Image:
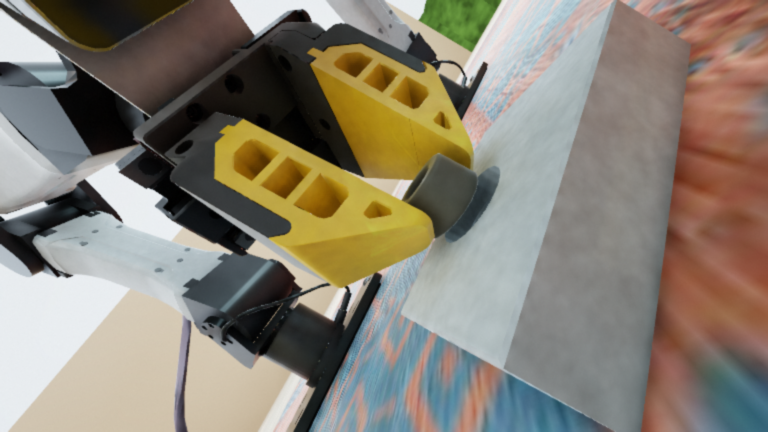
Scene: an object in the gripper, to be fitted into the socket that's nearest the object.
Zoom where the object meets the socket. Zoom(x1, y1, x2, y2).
zoom(380, 130, 540, 290)
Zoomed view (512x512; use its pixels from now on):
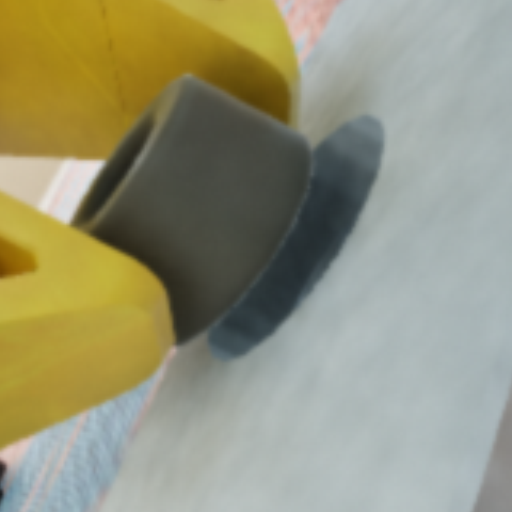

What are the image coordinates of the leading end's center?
[229, 246]

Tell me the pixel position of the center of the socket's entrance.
[286, 238]

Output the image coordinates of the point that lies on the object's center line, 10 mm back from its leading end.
[148, 192]

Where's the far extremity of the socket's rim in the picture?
[254, 223]

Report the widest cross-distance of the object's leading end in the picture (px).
259 px

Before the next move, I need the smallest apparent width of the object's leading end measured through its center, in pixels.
82 px

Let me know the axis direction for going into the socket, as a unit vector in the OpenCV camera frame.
[0.87, 0.50, 0.03]

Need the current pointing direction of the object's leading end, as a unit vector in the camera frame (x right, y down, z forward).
[0.84, 0.53, 0.11]

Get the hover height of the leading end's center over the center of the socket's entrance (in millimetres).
3.0 mm

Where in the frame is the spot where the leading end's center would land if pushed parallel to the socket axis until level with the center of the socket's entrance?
[255, 261]

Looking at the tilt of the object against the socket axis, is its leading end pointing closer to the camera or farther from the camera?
farther

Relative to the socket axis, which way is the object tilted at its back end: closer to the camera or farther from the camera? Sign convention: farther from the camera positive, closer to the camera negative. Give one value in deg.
-4.2

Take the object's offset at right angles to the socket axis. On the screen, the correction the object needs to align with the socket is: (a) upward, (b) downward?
(a) upward

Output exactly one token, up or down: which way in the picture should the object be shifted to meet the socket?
up

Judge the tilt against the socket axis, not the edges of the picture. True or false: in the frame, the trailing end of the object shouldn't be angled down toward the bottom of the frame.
False

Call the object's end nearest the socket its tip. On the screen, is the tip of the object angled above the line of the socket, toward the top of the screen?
No

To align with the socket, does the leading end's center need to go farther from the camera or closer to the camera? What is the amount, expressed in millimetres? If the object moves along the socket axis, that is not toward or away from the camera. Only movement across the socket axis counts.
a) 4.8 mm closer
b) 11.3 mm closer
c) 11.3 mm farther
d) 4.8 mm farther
a

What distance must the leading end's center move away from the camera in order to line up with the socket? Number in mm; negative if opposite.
-4.8
